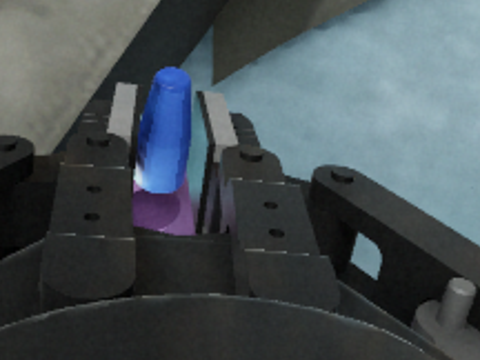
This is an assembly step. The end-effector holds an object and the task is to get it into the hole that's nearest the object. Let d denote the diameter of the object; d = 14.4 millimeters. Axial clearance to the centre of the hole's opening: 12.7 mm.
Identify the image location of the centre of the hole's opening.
[148, 209]
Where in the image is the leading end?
[158, 174]
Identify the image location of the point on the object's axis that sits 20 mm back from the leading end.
[167, 119]
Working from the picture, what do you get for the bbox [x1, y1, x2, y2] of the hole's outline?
[115, 187, 181, 233]
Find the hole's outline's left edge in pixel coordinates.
[115, 216]
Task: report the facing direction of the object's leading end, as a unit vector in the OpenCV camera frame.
[-0.10, 0.69, 0.72]
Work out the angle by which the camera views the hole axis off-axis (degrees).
49
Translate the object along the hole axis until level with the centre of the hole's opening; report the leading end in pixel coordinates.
[165, 209]
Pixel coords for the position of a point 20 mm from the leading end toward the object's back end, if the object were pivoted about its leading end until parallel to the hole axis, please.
[146, 114]
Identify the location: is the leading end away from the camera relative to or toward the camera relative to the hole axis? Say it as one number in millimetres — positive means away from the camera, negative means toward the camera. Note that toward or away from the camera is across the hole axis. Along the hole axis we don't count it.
-1.5
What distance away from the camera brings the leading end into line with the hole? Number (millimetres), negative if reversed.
1.5
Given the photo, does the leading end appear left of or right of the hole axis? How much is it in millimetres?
4.9 mm right
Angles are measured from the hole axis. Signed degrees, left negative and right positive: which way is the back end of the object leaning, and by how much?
+14°
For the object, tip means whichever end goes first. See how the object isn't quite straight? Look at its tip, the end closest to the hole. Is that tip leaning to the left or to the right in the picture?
Left
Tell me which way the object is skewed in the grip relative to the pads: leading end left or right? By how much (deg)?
0°
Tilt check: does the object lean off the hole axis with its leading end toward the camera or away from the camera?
away
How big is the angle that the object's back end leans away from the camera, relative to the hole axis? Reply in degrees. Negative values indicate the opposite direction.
-8
